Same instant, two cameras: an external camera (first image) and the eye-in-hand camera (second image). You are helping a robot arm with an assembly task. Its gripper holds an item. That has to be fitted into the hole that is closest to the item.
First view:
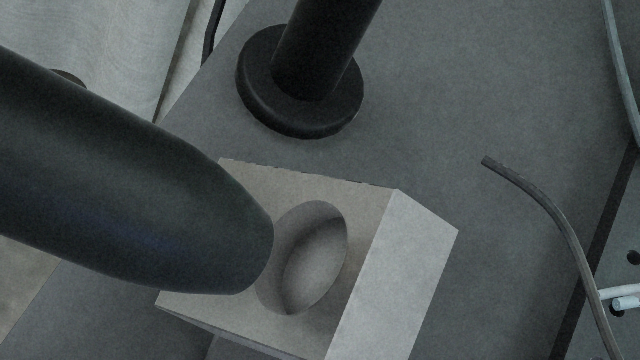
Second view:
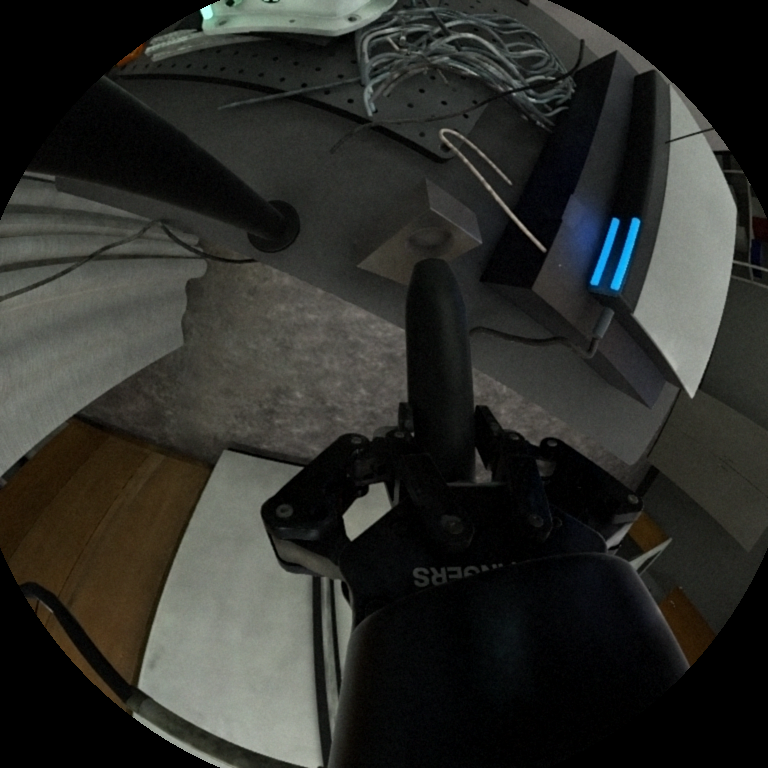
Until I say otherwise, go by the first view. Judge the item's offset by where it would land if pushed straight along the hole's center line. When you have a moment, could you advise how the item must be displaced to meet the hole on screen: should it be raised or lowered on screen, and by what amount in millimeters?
Raised, 5.9 mm
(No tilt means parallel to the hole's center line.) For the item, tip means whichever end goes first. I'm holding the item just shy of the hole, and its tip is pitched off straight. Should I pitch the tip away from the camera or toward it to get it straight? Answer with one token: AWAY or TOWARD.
AWAY
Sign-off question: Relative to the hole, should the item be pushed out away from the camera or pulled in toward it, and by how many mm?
In toward the camera, 4.8 mm
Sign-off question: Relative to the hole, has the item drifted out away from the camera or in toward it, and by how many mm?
Out away from the camera, 4.8 mm
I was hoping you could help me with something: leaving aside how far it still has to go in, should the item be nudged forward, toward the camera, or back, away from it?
forward
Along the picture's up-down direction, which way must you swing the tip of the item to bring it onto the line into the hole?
Downward
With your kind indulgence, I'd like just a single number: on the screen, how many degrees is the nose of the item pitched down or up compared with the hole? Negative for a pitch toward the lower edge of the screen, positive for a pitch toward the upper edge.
+3°
